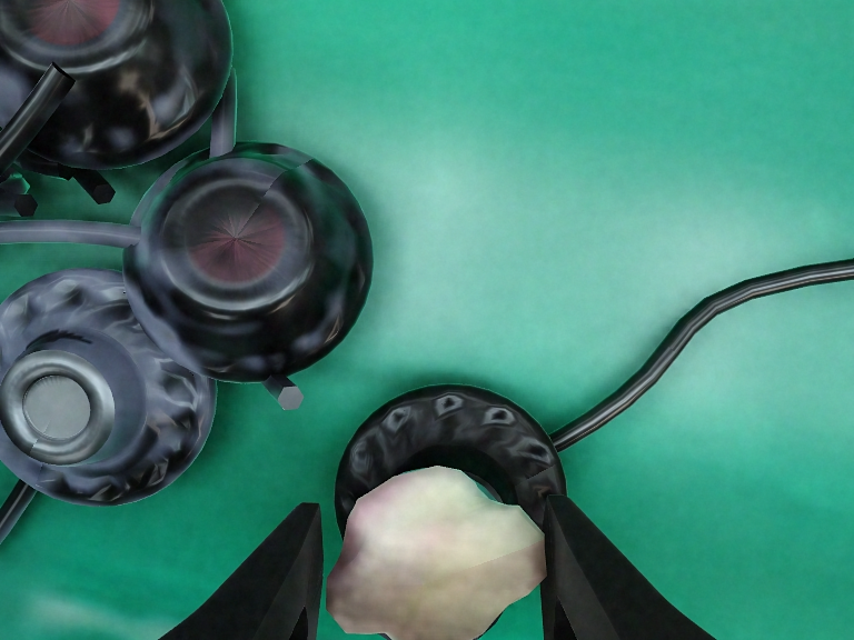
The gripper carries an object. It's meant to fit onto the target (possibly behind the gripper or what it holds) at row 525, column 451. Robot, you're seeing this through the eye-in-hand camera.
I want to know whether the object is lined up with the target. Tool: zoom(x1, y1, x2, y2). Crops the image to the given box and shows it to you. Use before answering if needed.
zoom(350, 390, 600, 640)
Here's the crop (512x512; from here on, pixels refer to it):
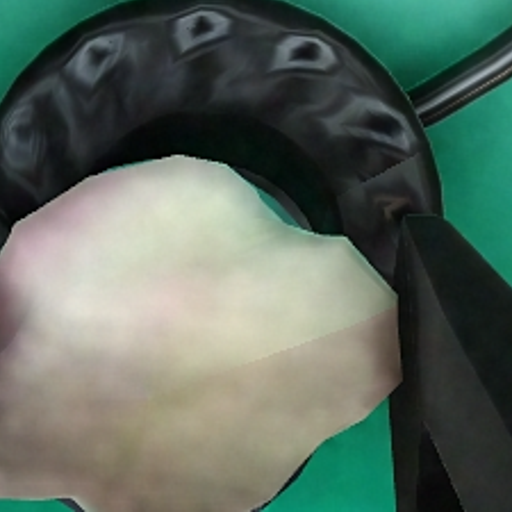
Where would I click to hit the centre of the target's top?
(206, 278)
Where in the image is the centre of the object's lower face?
(166, 325)
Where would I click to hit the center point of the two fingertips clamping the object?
(166, 287)
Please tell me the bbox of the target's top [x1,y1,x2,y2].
[87, 162, 325, 392]
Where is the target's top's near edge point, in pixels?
(206, 161)
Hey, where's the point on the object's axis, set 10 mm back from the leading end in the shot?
(164, 371)
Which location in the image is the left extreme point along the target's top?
(86, 277)
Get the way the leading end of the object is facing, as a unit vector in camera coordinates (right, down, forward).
[0.02, -0.01, 1.00]
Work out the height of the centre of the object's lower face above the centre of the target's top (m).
0.004 m
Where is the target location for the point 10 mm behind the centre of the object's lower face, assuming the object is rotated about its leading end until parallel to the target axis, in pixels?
(164, 385)
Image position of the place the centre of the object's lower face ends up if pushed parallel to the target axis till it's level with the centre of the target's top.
(167, 302)
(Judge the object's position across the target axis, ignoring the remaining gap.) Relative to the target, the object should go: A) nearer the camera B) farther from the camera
A
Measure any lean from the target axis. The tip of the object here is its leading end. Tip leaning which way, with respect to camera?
Away from the camera.
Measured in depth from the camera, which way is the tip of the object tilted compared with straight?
Away from the camera
